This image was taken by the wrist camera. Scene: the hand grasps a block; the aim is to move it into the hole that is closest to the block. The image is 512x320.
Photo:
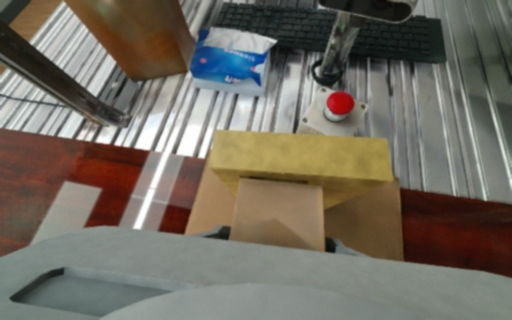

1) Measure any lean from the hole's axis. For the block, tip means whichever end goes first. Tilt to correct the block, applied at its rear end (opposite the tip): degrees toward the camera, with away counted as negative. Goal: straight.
-8°
